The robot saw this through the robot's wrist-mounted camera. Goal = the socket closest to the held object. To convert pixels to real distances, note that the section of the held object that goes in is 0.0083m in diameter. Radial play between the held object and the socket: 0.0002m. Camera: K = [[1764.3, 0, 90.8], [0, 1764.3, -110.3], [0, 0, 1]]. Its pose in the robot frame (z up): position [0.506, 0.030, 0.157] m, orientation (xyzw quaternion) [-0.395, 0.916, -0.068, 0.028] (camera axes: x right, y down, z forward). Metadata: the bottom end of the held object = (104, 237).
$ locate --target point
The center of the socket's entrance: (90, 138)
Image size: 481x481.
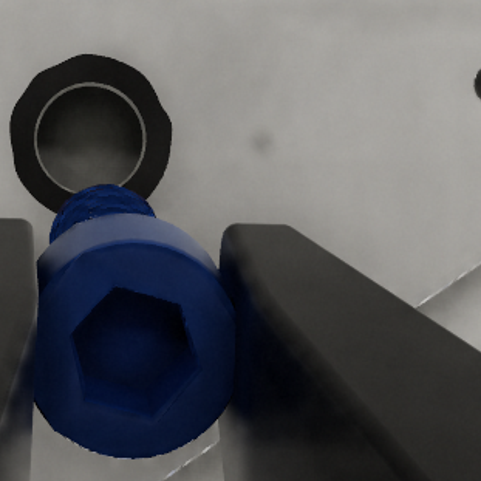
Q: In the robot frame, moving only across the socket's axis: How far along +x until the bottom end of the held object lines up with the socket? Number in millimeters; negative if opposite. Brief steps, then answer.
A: Move right ≈ -1.1 mm, along [-0.69, -0.73, 0.00]
Move toward the bottom of the picture ≈ -7.3 mm, along [-0.73, 0.69, 0.00]
x: -1.1 × -0.69 + -7.3 × -0.73 = 6.1 mm
So: 6.1
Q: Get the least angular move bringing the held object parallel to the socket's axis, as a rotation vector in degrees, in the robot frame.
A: [5, 10, 0]
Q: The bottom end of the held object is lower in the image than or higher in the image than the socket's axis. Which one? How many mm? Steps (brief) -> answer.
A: Leading end at (104, 237), socket at (90, 138)
Gap along the axis ≈ 6.5 mm
Pushed straight in, it lands at (103, 233)
Its miss has a component of 95.1 px toward the bottom of the picture
Scale that way ≈ 13.02 px/mm
Offset = 95.1 / 13.02 = 7.3 mm
So: 7.3 mm lower
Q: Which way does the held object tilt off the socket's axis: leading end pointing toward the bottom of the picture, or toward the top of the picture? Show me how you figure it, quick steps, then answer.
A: Leading end at (104, 237)
20 mm back along its center line: (125, 309)
If it were straight, that would be at (107, 252)
The difference has a component of 57.5 px toward the bottom of the picture
At about 16.31 px/mm, that's 57.5 / 16.31 = 3.5 mm
Its top leans asin(3.5 / 20) = 10° that way, so its leading end points toward the top of the picture
So: up
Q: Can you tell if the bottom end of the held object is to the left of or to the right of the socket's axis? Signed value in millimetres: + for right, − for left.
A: 1.1
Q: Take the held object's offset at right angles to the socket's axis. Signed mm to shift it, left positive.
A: 1.1 mm
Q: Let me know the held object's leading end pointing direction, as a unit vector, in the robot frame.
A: [0.17, -0.08, -0.98]
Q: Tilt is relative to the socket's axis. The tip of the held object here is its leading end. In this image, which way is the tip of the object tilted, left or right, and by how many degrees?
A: Left, 3 degrees
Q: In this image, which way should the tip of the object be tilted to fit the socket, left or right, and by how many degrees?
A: Right, 3 degrees
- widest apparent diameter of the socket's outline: 114 px
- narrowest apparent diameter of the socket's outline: 112 px
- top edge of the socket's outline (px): (90, 81)
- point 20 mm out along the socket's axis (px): (90, 136)
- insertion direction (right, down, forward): [0.00, 0.15, 0.99]
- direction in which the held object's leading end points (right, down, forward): [-0.06, -0.03, 1.00]
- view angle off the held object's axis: 13°
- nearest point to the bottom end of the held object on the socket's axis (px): (90, 137)
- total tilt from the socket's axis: 11°
